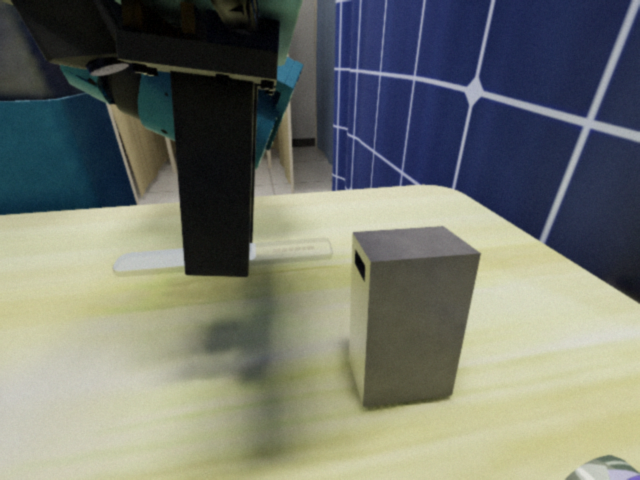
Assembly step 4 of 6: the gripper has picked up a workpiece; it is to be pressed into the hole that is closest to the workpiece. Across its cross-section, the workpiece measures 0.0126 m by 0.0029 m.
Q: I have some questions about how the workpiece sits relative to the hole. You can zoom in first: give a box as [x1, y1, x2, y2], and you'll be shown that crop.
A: [220, 170, 370, 320]
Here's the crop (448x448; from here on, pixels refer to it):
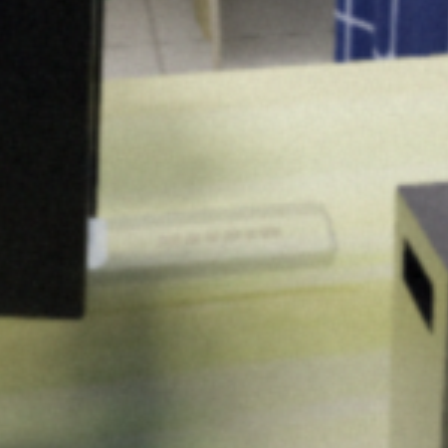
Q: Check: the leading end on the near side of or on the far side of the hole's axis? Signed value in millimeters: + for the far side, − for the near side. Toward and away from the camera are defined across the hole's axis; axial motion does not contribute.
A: 0.9
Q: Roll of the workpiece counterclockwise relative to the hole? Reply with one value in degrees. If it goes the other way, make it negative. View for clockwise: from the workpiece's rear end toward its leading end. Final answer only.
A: -13
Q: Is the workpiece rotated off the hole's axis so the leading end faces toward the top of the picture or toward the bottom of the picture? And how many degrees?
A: up, 1°
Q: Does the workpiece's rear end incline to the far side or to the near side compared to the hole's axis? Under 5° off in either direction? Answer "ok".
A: ok
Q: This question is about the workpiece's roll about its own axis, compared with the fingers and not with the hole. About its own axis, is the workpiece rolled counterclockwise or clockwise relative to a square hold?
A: clockwise
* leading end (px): (331, 231)
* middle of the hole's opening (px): (417, 282)
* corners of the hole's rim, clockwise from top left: (404, 234), (434, 287), (431, 336), (402, 279)
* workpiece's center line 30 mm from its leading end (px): (125, 248)
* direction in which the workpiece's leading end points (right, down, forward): [0.99, -0.08, 0.11]
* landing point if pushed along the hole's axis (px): (411, 225)
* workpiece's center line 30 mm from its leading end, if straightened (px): (124, 246)
